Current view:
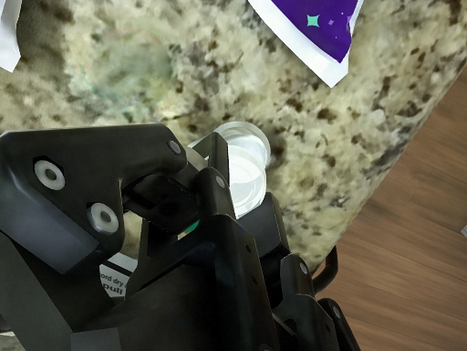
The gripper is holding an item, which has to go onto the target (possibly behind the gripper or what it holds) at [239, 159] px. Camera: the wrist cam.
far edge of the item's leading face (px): (231, 210)
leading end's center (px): (227, 179)
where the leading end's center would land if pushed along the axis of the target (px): (226, 156)
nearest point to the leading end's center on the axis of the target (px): (242, 182)
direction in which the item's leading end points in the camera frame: [0.02, -0.51, 0.86]
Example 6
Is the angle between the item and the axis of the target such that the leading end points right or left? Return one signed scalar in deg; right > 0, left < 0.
4
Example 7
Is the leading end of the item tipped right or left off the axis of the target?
right
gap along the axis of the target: 22.3 mm
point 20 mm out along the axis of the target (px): (241, 179)
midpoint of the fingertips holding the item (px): (229, 178)
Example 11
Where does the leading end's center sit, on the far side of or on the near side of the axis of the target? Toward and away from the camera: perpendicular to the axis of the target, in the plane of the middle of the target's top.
near side
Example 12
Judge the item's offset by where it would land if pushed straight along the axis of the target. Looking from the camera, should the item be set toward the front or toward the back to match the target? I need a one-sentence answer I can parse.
It should be set toward the back.
